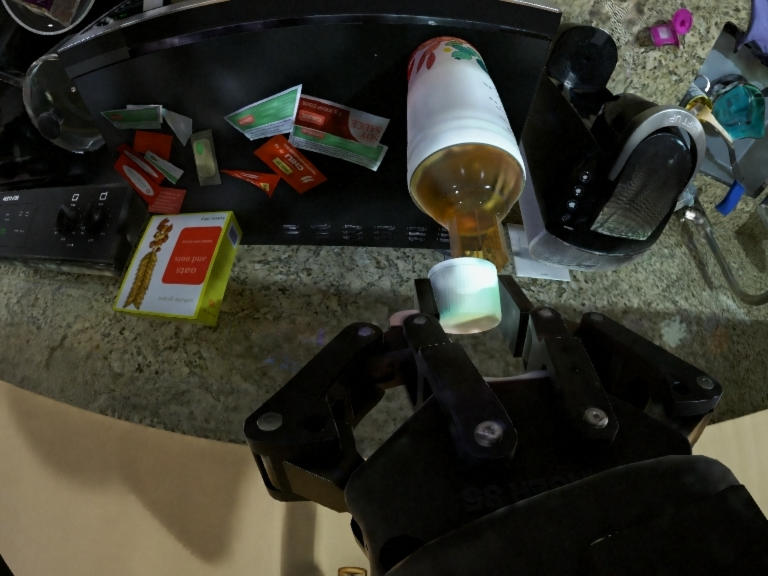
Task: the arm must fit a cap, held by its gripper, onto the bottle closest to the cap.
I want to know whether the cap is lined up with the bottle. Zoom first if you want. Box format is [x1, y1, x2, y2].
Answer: [400, 200, 560, 360]
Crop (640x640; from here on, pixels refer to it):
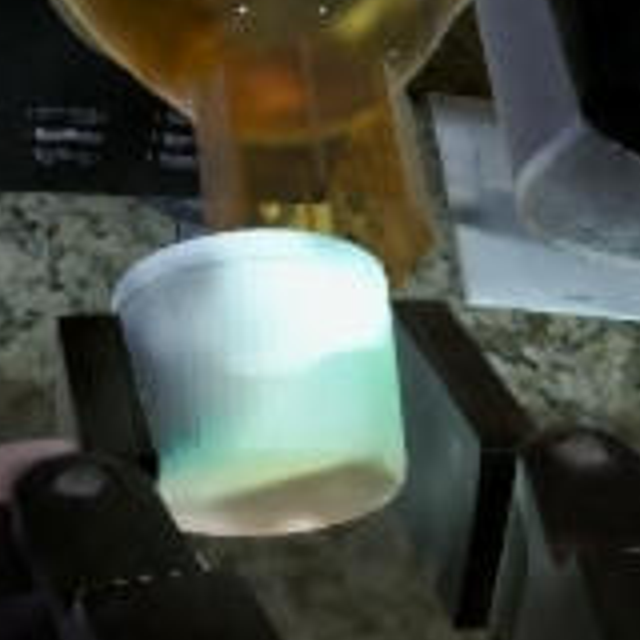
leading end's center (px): [248, 293]
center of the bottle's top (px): [321, 250]
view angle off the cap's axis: 64°
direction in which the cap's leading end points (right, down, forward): [0.03, -0.91, 0.41]
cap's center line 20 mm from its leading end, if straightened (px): [262, 449]
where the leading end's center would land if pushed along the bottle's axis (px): [245, 259]

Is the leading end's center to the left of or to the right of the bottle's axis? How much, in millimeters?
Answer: left, 9.0 mm

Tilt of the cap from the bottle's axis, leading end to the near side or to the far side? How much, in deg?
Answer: near side, 6°

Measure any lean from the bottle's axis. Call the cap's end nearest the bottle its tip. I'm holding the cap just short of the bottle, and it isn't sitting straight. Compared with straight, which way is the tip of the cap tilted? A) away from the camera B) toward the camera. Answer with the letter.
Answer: B

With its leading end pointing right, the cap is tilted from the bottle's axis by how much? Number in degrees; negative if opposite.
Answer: 2

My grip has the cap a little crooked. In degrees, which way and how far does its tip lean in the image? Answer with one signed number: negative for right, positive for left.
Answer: -2°
